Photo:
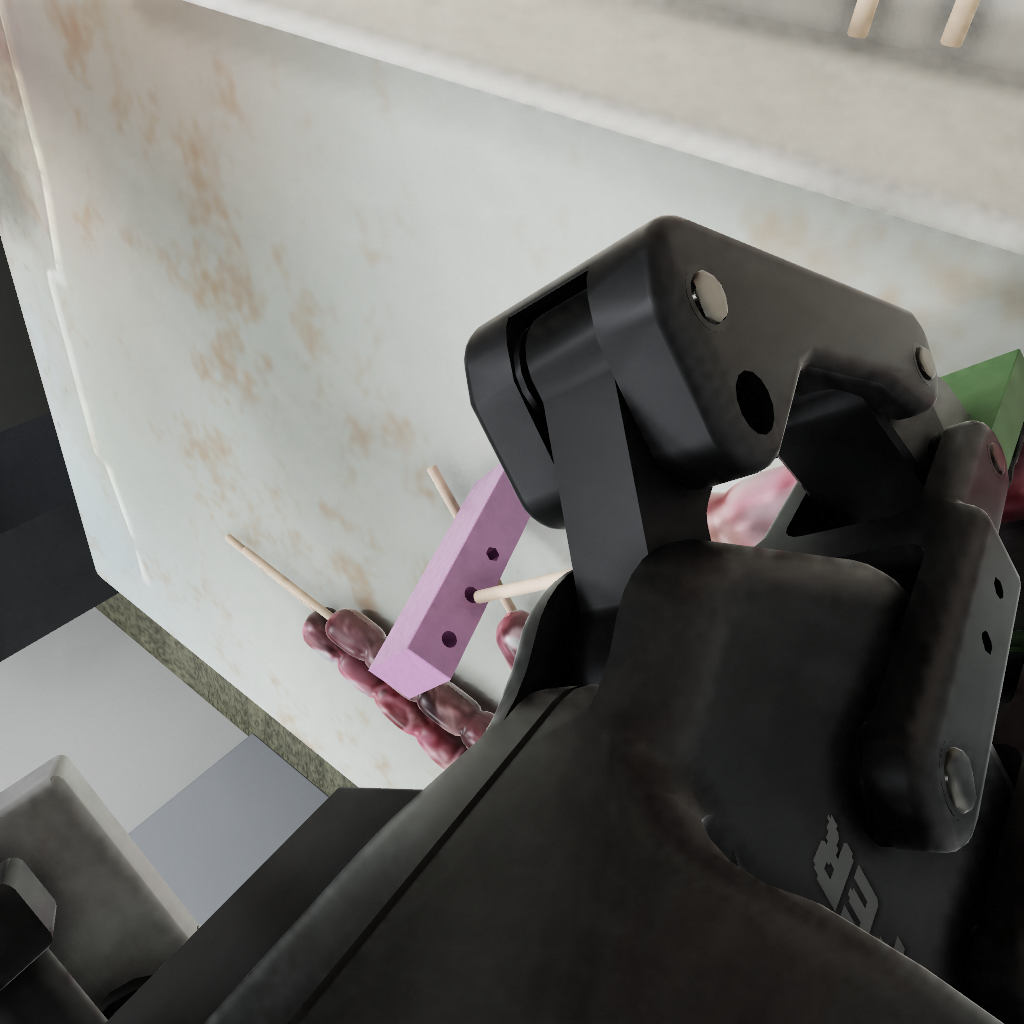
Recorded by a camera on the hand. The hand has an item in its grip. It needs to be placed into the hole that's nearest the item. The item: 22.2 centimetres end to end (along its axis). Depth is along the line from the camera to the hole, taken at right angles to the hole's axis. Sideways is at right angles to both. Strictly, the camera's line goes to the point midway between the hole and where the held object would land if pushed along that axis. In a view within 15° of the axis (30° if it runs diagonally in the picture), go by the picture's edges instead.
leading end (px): (477, 597)
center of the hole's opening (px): (471, 594)
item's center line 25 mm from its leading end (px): (529, 584)
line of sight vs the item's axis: 39 degrees
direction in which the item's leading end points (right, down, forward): [-0.65, 0.23, 0.73]
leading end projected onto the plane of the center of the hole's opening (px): (473, 599)
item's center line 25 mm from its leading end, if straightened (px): (521, 571)
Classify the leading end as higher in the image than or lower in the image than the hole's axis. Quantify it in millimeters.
1.6 mm lower
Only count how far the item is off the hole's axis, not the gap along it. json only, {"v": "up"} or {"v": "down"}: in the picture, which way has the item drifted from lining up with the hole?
{"v": "down"}
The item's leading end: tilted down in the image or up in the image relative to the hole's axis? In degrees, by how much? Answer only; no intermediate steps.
10 degrees up
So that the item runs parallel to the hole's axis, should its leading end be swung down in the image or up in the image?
down
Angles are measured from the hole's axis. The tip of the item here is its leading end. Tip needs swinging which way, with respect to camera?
Away from the camera.
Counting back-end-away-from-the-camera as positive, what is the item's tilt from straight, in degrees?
2 degrees
